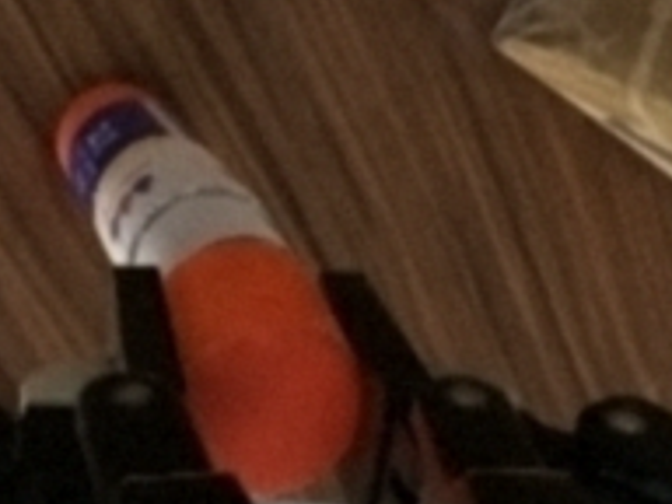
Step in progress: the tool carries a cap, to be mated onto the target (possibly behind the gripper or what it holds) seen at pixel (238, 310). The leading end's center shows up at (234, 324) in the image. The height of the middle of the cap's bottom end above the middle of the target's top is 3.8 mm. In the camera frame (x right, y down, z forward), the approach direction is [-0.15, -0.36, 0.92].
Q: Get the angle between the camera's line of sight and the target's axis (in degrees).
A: 29.2°
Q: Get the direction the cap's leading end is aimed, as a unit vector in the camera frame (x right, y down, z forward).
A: [-0.04, -0.42, 0.91]
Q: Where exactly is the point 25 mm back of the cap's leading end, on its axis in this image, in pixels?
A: (267, 415)
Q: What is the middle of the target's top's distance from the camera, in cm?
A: 17.4 cm
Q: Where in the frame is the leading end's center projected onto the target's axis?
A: (245, 320)
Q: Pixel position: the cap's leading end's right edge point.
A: (322, 323)
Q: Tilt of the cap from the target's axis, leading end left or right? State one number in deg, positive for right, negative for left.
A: 6.3
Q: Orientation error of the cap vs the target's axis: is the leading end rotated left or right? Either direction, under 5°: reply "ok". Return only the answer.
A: right
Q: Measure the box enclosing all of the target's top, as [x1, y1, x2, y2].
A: [161, 235, 312, 380]
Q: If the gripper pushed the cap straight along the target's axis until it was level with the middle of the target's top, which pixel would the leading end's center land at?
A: (227, 314)
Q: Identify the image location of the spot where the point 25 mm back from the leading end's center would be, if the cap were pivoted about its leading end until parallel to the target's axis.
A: (289, 403)
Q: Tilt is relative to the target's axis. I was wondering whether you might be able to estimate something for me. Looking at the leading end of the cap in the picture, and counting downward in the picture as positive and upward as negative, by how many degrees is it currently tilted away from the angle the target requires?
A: -3.4°
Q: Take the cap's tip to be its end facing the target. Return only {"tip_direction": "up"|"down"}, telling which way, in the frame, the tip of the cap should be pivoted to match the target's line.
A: {"tip_direction": "down"}
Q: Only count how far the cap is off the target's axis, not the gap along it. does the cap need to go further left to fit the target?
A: no
